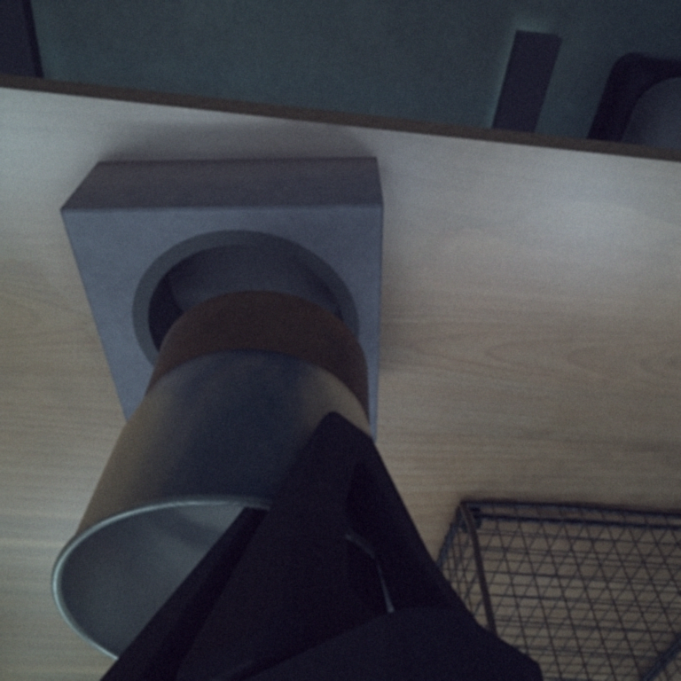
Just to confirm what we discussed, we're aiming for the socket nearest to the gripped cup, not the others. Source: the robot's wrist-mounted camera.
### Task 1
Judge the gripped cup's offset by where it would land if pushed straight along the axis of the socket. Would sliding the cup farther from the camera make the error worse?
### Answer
No

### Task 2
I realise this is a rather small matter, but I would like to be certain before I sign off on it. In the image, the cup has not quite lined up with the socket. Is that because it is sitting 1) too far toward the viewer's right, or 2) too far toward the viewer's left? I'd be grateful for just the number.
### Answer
1

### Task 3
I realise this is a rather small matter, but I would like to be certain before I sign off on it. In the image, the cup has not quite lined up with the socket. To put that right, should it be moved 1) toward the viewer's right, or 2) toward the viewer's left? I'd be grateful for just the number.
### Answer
2
